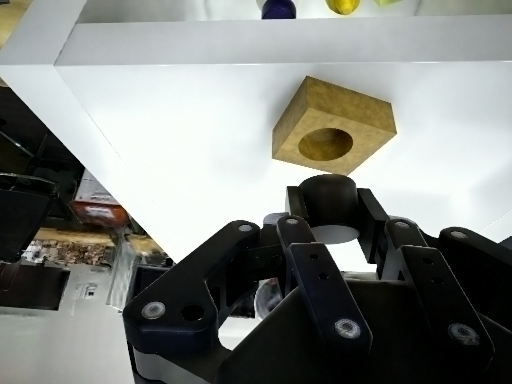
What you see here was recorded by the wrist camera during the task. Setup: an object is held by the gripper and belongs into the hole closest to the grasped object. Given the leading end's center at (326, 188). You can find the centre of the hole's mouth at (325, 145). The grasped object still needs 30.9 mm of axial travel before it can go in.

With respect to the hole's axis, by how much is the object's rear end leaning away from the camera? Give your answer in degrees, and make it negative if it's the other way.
+1

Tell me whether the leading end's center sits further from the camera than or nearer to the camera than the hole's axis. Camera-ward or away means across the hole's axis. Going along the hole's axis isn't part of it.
nearer

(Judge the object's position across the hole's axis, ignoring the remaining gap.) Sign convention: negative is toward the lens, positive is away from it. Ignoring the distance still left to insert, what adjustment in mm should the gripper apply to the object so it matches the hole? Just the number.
5

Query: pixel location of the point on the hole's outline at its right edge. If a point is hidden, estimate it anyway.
(353, 143)

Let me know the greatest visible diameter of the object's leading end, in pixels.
59 px

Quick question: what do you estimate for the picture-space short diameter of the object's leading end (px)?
27 px

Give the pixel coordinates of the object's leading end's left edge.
(297, 189)

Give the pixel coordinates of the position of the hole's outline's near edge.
(324, 128)

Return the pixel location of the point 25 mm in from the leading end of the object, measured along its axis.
(329, 233)

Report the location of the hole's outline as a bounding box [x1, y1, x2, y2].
[298, 128, 353, 161]

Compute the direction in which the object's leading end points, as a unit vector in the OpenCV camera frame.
[0.05, -0.89, 0.46]

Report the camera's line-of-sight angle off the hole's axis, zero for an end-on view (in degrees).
53°

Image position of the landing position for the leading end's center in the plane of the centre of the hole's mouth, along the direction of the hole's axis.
(323, 140)
